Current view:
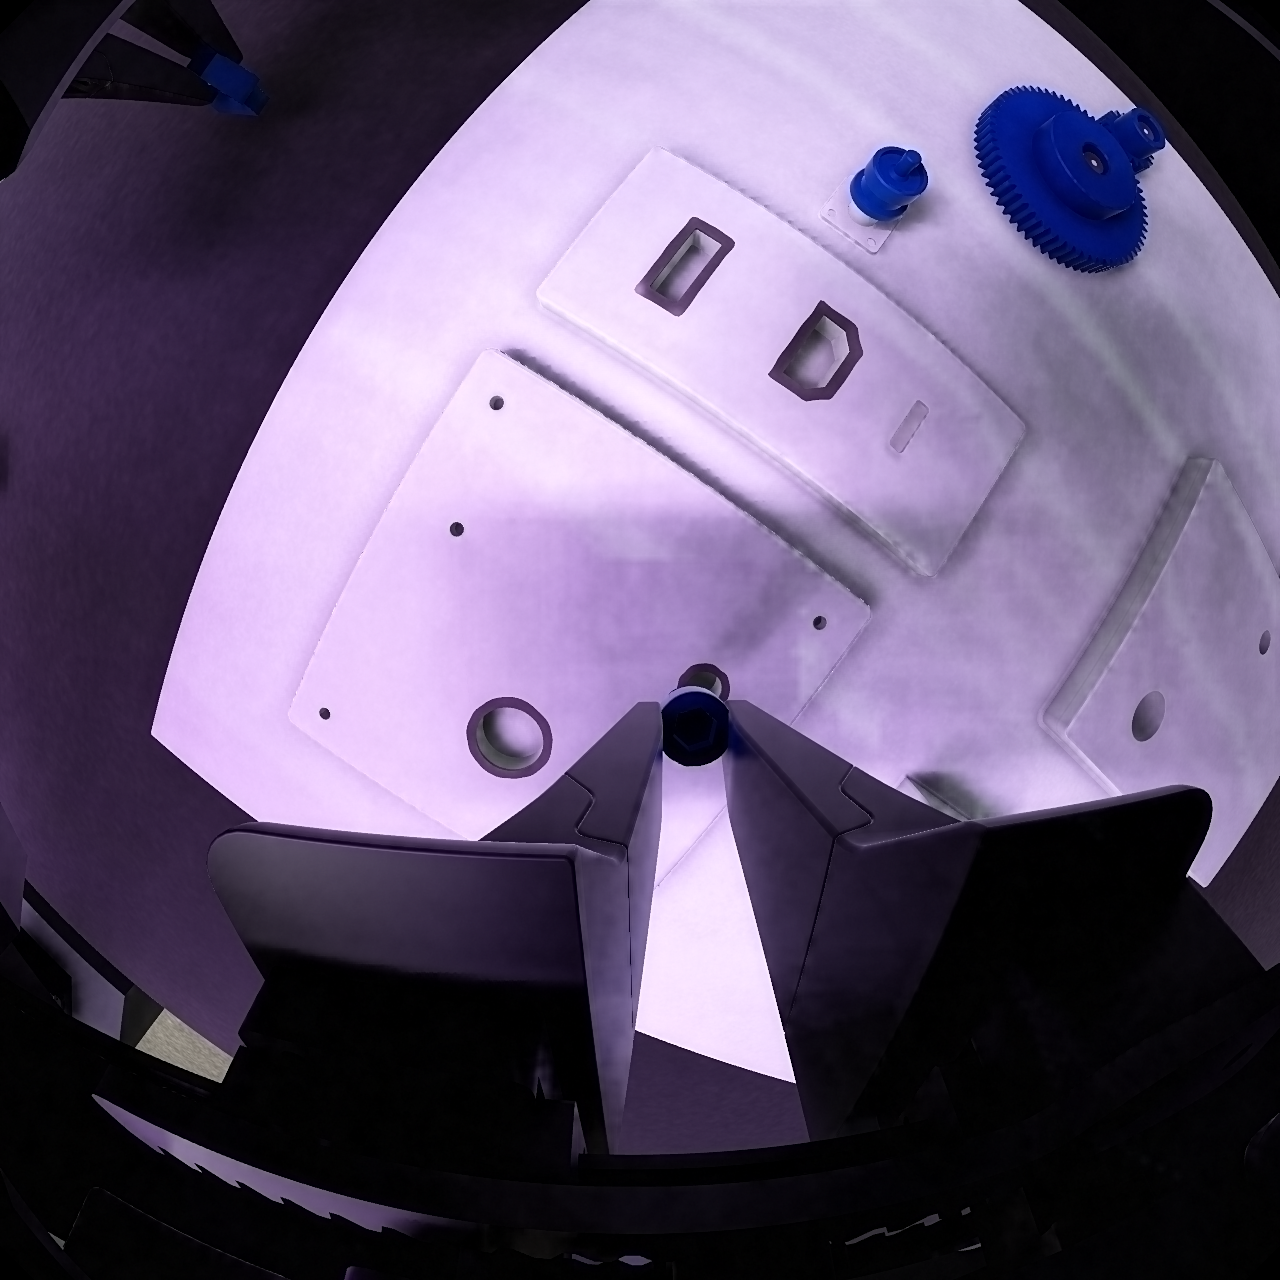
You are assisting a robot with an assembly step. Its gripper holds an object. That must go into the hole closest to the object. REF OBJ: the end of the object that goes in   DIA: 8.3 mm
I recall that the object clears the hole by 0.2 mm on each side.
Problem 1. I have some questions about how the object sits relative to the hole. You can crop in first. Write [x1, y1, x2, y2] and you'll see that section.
[590, 590, 800, 800]
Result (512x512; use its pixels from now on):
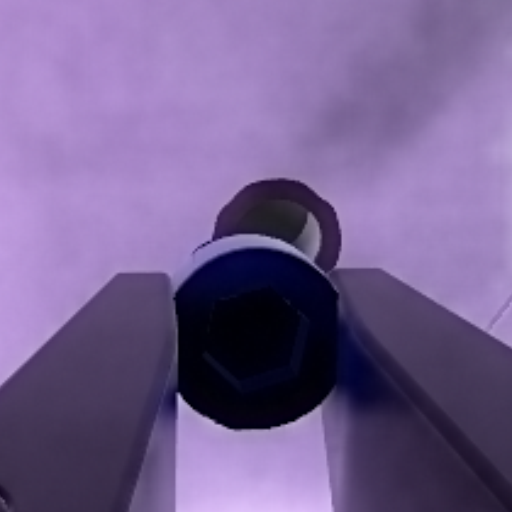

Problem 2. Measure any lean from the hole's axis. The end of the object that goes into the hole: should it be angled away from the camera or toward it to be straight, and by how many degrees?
Toward the camera, 12.0°

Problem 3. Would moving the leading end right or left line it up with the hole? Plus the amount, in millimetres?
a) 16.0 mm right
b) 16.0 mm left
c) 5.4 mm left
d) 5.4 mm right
d

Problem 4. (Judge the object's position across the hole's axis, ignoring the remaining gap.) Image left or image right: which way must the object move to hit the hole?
Image right

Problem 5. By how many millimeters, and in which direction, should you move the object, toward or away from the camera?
3.2 mm away from the camera
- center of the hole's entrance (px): (277, 242)
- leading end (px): (227, 283)
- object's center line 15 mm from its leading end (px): (241, 310)
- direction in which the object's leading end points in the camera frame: [0.00, -0.03, 1.00]
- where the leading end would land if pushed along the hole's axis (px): (214, 228)
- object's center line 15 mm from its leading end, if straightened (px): (242, 350)
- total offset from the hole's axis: 6.3 mm
